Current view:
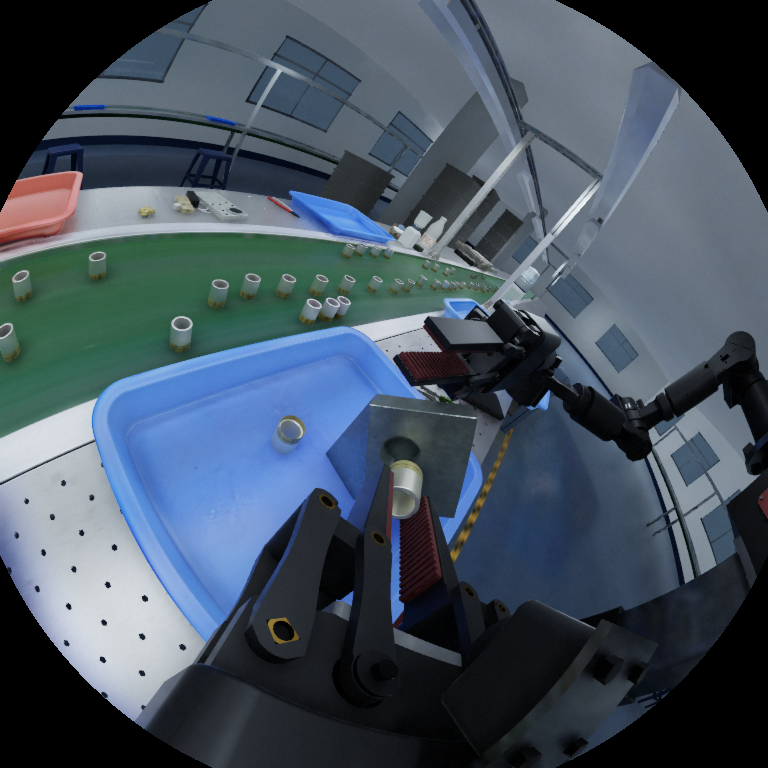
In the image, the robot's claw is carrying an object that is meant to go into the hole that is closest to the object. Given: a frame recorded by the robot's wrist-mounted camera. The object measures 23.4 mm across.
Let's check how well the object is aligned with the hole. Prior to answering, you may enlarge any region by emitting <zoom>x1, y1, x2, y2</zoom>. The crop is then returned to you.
<zoom>360, 410, 470, 520</zoom>
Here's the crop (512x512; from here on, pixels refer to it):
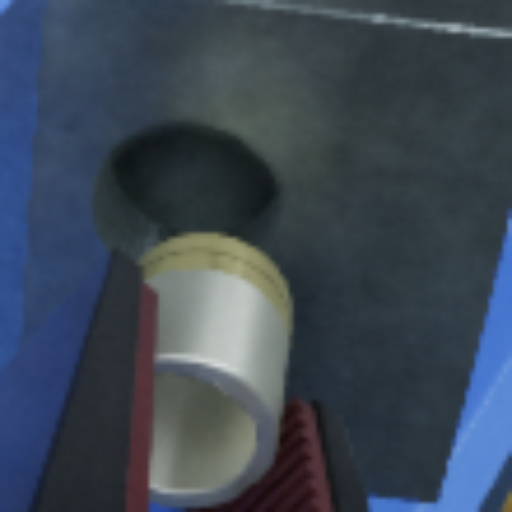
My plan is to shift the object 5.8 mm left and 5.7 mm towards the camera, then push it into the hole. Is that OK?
Yes. It's already straight, so go ahead.
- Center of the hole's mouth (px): (185, 209)
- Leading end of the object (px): (206, 306)
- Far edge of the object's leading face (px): (191, 373)
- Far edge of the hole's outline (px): (169, 288)
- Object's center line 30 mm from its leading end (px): (179, 436)
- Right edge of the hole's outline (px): (279, 228)
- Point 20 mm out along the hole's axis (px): (168, 278)
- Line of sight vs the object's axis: 32°
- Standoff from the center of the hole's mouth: 15.9 mm
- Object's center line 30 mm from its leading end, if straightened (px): (181, 436)
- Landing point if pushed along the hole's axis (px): (217, 250)
